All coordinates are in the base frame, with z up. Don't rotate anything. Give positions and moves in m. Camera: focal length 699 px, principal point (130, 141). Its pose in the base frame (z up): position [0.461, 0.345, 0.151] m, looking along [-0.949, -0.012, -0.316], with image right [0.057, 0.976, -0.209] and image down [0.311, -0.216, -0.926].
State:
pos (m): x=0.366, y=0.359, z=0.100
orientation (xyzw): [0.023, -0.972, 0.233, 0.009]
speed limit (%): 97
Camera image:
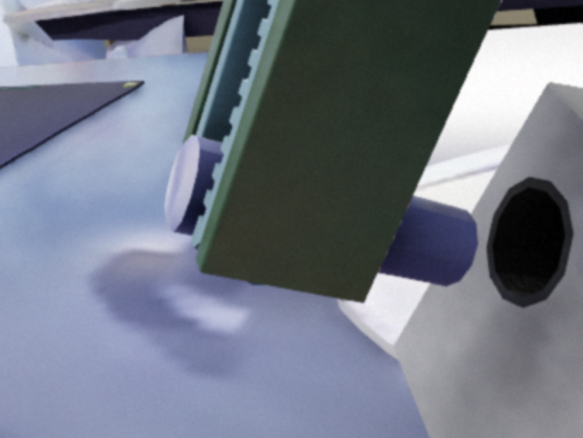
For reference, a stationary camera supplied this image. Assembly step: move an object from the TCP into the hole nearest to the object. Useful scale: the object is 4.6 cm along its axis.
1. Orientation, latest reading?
[0.023, -0.972, 0.233, 0.009]

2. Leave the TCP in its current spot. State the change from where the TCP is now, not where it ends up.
x=0.000, y=0.000, z=0.000

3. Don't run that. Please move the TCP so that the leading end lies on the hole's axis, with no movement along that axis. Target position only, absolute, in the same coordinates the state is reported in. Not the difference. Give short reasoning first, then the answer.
Now at x=0.366, y=0.359, z=0.100
Move by x=-0.004, y=0.000, z=0.001
x: 0.366 - 0.004 = 0.362
y: 0.359 + 0.000 = 0.359
z: 0.100 + 0.001 = 0.101
=> x=0.362, y=0.359, z=0.101
